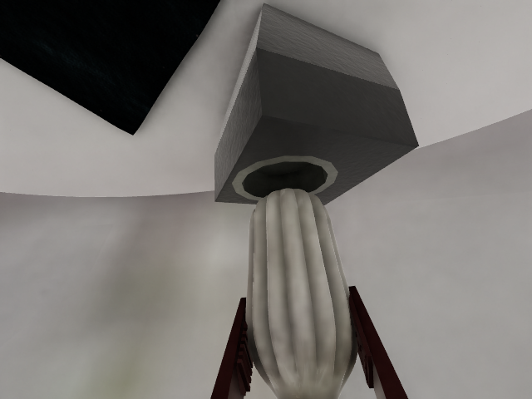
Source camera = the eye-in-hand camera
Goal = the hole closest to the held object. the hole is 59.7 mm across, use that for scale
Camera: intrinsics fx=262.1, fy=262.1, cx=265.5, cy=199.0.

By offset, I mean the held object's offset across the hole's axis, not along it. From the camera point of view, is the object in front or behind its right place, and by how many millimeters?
Behind, 24.4 mm

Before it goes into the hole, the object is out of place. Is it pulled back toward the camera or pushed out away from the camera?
Pushed out

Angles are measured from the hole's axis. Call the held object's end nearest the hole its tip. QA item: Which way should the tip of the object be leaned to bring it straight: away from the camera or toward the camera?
The tip should be leaned 19° toward the camera.

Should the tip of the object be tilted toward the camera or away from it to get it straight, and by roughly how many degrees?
Toward the camera, 19°

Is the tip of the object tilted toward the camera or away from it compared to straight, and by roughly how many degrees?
Away from the camera, 19°
